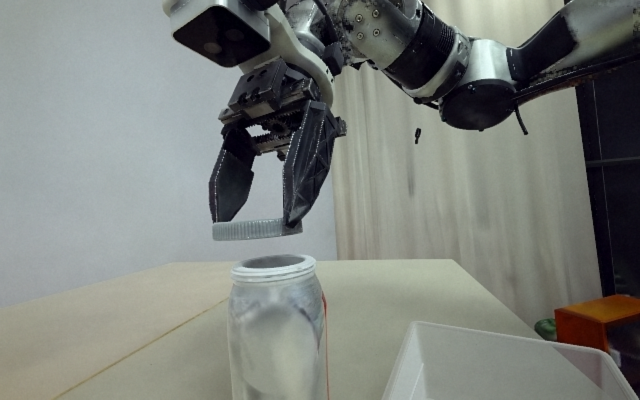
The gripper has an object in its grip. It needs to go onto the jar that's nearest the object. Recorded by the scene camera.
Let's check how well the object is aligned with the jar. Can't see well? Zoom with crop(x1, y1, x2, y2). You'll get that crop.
crop(220, 180, 410, 370)
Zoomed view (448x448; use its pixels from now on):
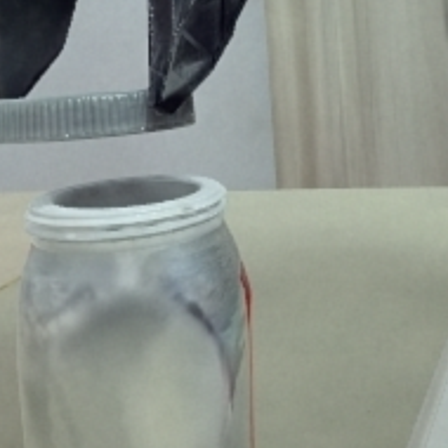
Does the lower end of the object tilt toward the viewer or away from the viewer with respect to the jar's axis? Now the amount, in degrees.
toward, 1 degree
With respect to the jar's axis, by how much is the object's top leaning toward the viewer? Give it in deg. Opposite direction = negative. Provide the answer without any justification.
-1
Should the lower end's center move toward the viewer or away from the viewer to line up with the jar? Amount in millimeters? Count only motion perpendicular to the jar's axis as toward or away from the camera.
Unclear from this view: probably between 16.0 mm toward and 3.0 mm toward. A closer look or another angle would help.
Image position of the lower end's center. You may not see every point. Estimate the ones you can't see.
(93, 132)
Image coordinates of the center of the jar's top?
(128, 190)
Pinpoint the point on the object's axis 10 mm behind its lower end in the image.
(90, 91)
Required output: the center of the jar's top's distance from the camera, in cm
14.9 cm
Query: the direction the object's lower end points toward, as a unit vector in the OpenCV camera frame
[0.08, 1.00, -0.06]
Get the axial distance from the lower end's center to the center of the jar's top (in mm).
13.3 mm
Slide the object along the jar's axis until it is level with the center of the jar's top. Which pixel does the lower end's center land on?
(96, 186)
